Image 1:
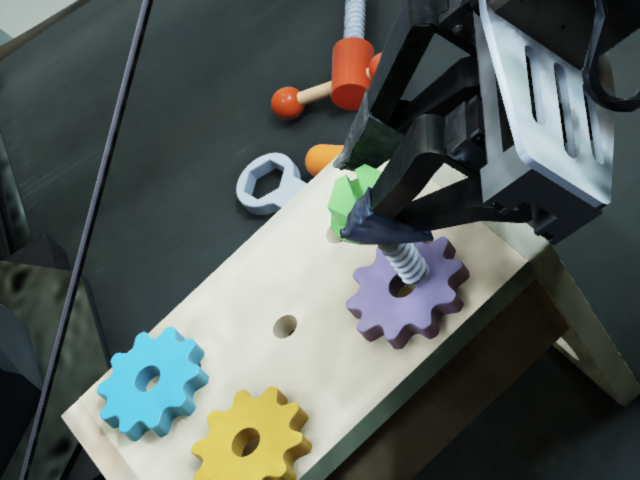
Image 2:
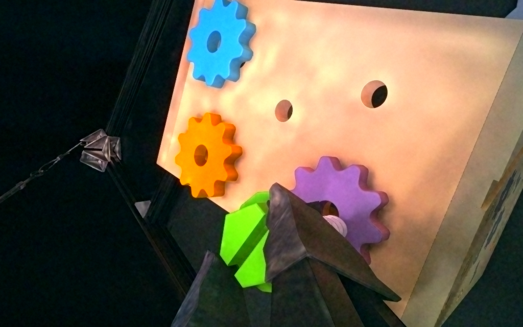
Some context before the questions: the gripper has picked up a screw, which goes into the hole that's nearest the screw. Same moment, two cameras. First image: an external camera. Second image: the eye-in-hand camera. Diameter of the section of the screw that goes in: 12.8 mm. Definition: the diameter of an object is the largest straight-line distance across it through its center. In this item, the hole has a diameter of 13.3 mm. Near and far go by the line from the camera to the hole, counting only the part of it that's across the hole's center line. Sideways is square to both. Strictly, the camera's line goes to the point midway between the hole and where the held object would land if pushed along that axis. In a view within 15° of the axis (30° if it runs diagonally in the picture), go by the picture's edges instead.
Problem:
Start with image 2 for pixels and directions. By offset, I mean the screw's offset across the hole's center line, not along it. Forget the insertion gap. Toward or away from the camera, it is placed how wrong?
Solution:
Too much toward the camera

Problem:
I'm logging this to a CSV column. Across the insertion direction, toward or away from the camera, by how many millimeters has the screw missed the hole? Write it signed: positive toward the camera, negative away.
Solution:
5

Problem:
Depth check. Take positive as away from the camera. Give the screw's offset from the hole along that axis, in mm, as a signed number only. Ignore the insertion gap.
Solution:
-5

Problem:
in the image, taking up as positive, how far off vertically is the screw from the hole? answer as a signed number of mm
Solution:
-6 mm

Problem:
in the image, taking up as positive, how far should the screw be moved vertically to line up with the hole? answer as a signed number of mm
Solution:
+6 mm

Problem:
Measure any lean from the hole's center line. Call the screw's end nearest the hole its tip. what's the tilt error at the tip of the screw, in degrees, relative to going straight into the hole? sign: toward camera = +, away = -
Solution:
-3°

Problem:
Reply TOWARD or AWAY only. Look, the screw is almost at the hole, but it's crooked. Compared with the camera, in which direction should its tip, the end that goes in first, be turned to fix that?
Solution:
TOWARD
